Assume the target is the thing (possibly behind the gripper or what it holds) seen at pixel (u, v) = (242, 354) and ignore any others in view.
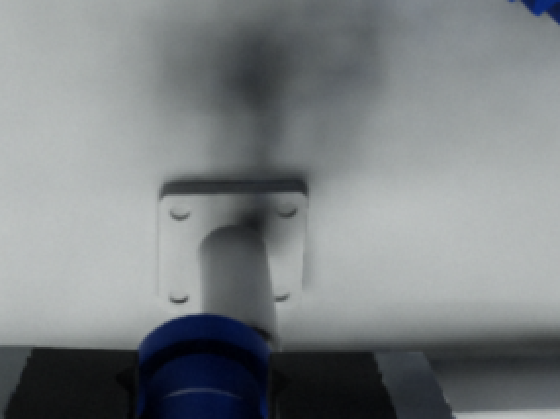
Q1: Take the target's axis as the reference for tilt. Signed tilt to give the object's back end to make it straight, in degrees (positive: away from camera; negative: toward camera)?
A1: +2°

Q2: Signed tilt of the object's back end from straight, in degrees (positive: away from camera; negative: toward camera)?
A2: -2°

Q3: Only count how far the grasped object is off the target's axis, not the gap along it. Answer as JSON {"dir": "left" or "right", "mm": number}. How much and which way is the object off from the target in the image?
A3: {"dir": "left", "mm": 4.1}

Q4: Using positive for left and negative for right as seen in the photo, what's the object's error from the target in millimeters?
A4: +4.1 mm

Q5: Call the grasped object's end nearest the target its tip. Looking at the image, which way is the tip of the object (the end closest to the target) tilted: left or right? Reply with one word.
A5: right

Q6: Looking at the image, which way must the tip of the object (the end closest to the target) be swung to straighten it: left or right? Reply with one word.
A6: left

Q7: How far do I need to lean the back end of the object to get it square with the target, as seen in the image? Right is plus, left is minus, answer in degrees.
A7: 4°
